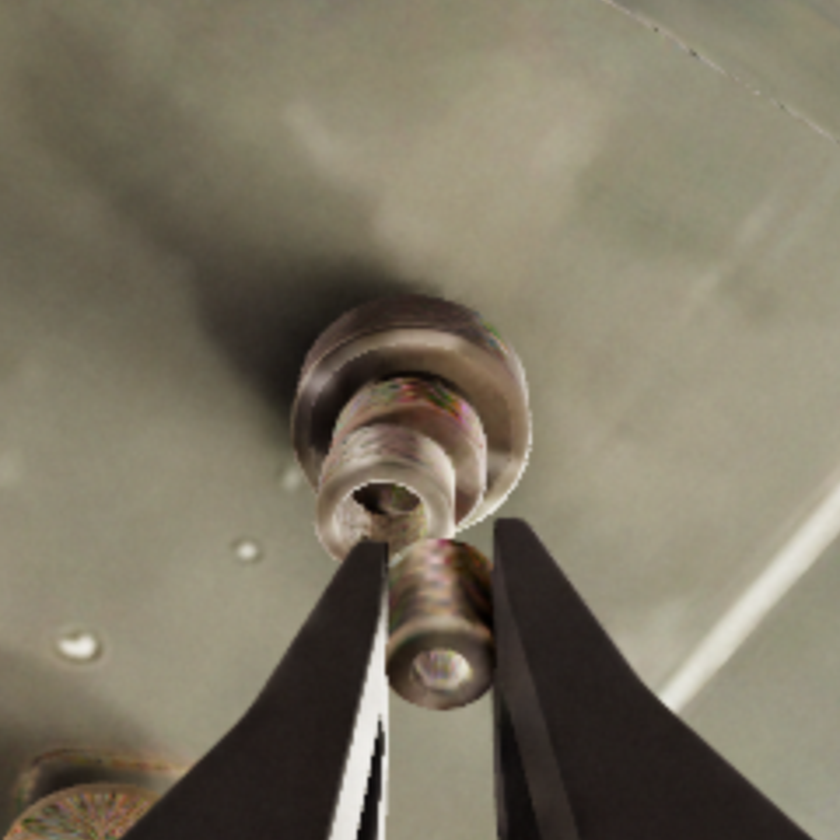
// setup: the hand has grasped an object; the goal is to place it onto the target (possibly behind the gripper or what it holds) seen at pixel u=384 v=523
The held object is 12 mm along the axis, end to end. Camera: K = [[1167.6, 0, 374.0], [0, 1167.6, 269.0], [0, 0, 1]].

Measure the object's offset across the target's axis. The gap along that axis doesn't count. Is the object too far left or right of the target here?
right

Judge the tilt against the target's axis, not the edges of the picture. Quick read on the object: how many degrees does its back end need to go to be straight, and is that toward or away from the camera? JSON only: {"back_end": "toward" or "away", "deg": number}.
{"back_end": "toward", "deg": 6.8}

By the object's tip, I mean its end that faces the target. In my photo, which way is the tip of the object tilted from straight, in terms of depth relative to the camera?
Toward the camera

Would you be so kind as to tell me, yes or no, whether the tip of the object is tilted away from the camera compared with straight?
No

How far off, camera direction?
2 mm too close to the camera.

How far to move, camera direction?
2 mm away from the camera.

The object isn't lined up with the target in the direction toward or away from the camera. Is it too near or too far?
Too near
